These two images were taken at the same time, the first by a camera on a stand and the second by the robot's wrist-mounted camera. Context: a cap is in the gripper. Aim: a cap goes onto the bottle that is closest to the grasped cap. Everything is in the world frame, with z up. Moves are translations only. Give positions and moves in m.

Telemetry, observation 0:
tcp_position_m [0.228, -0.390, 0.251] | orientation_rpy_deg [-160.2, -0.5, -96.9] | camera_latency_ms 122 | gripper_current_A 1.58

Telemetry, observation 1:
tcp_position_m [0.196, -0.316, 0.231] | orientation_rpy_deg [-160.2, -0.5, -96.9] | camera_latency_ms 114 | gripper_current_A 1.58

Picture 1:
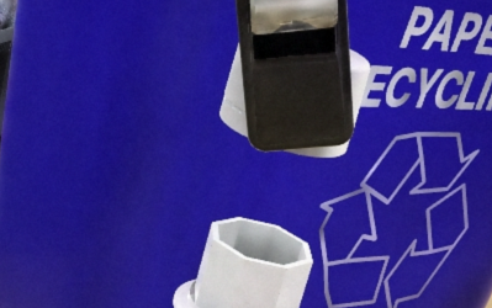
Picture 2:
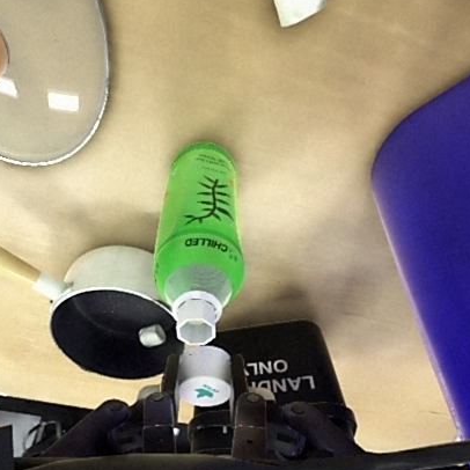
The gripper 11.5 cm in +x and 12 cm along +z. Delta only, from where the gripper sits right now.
[0.115, 0.000, 0.120]

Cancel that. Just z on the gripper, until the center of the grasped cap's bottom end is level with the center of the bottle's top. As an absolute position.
[0.196, -0.316, 0.206]

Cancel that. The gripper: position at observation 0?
[0.228, -0.390, 0.251]
